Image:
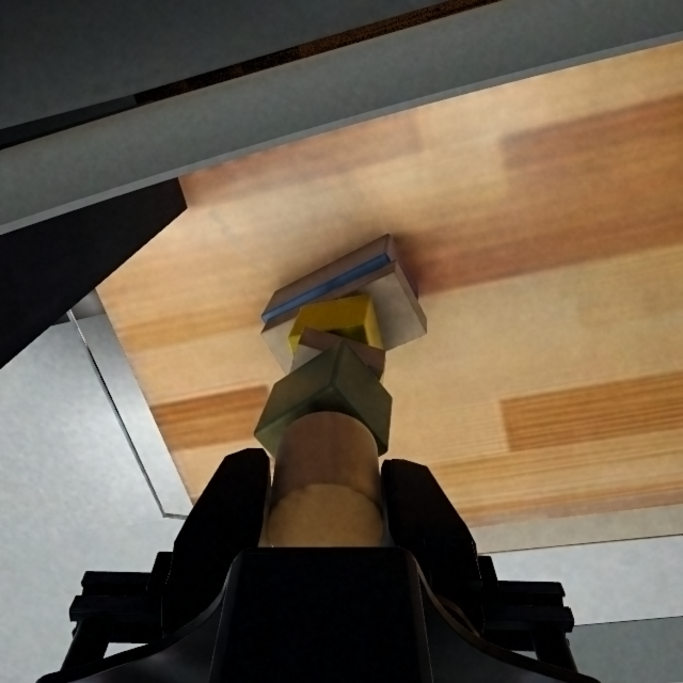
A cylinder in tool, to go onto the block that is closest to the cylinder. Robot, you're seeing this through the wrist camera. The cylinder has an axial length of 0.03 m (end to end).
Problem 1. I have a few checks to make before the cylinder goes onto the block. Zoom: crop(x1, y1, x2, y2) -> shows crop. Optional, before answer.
crop(160, 280, 440, 560)
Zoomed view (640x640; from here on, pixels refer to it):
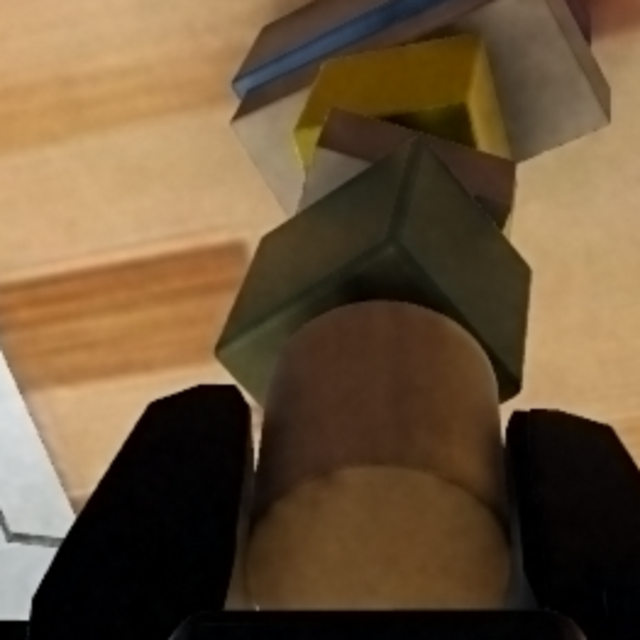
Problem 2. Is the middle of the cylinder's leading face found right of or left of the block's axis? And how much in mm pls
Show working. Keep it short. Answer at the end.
Leading end at (382, 395), block at (365, 375)
Gap along the axis ≈ 7.0 mm
Pushed straight on, it lands at (389, 362)
Its miss has a component of 21.1 px right
Scale that way ≈ 7.96 px/mm
Offset = 21.1 / 7.96 = 2.7 mm
Final answer: right, 2.7 mm
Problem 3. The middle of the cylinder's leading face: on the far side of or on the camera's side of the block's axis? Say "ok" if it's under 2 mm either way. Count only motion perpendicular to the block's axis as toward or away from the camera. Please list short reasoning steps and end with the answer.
Leading end at (382, 395), block at (365, 375)
Gap along the axis ≈ 7.0 mm
Pushed straight on, it lands at (389, 362)
Its miss has a component of 17.7 px towards the camera
Scale that way ≈ 6.55 px/mm
Offset = 17.7 / 6.55 = 2.7 mm
Final answer: camera's side
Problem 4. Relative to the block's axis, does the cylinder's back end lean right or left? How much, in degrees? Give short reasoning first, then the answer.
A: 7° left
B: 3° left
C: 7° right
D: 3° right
Leading end at (382, 395)
30 mm back along its center line: (379, 567)
If it were straight, that would be at (344, 563)
The difference has a component of 35.1 px right
At about 9.65 px/mm, that's 35.1 / 9.65 = 3.6 mm
Its back end leans asin(3.6 / 30) = 7° that way, so its leading end points left
Final answer: C
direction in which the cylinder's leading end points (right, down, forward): [-0.01, -0.45, 0.89]
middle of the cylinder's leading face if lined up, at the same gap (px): (357, 407)
